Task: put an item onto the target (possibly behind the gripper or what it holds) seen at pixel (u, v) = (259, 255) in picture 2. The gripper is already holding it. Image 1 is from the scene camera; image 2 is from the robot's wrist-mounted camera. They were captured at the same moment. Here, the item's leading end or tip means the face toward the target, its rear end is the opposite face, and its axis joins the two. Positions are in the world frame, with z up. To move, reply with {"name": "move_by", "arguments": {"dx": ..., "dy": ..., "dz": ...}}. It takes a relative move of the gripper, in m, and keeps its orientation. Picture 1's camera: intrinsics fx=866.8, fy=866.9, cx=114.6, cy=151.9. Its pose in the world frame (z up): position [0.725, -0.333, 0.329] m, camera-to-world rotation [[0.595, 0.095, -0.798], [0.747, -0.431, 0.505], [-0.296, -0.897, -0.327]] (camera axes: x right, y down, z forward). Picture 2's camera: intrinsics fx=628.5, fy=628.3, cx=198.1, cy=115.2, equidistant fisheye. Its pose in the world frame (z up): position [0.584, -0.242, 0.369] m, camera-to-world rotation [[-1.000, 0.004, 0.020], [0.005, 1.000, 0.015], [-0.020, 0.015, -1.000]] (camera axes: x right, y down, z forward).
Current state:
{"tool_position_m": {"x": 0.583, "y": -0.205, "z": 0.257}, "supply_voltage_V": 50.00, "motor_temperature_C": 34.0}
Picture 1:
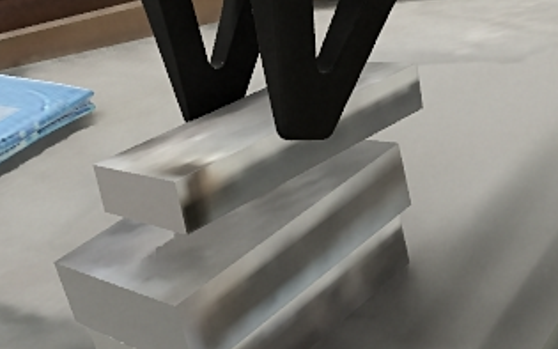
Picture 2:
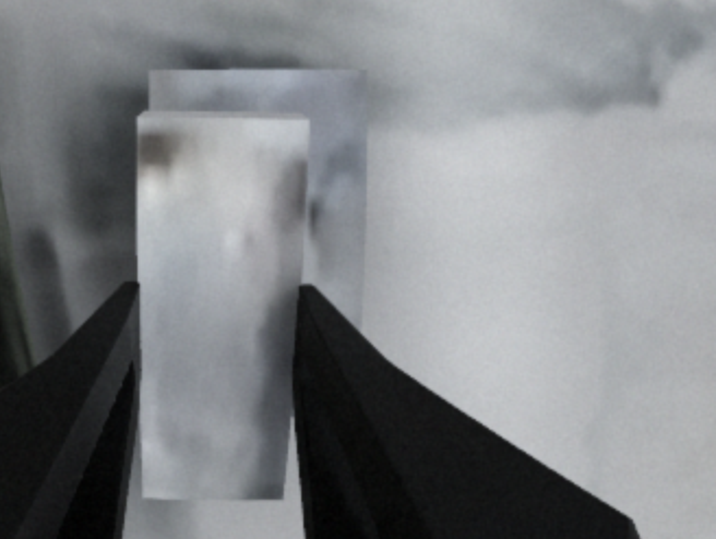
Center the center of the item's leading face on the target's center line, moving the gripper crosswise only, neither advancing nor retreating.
{"name": "move_by", "arguments": {"dx": -0.009, "dy": -0.009, "dz": 0.000}}
